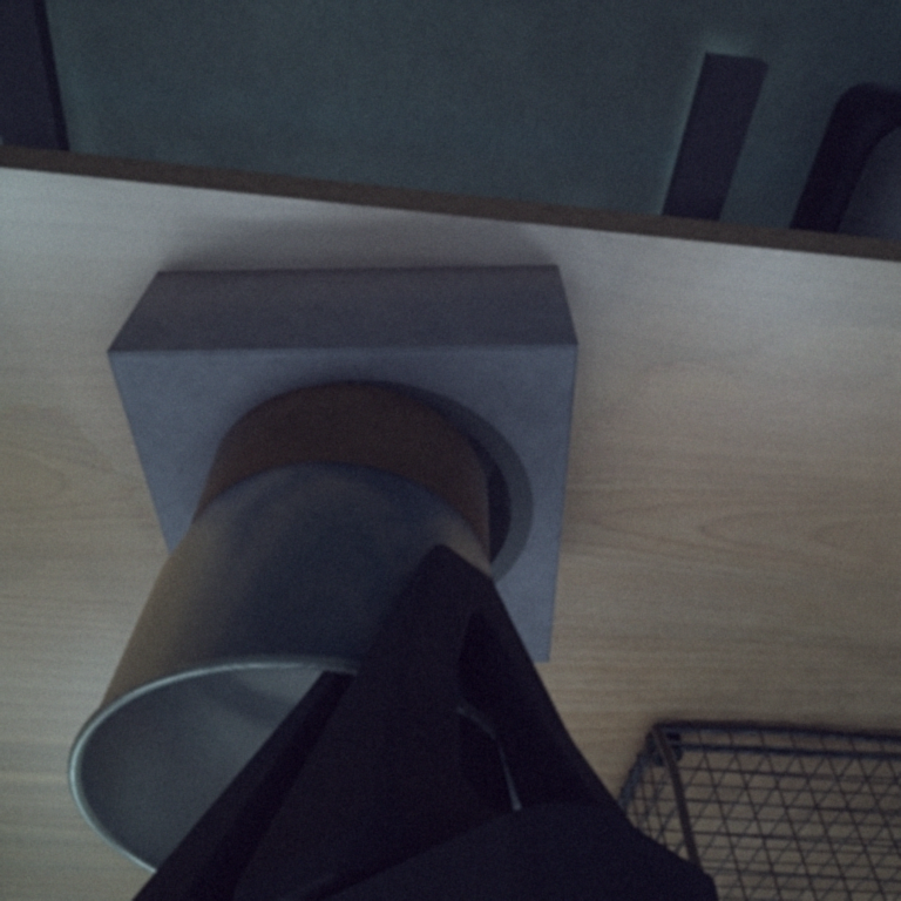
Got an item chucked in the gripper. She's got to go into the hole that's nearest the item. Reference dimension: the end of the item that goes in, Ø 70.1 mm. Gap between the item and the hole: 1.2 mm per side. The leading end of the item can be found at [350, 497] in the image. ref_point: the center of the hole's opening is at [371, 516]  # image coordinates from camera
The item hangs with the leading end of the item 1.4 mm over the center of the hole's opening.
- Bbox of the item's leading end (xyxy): [211, 382, 486, 591]
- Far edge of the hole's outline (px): [359, 609]
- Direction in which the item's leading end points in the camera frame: [0.00, -0.60, 0.80]
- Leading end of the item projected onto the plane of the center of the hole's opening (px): [350, 494]
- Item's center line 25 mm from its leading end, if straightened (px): [340, 569]
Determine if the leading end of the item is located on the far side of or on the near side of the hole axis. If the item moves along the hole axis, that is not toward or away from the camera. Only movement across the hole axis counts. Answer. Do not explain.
Near side
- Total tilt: 0°
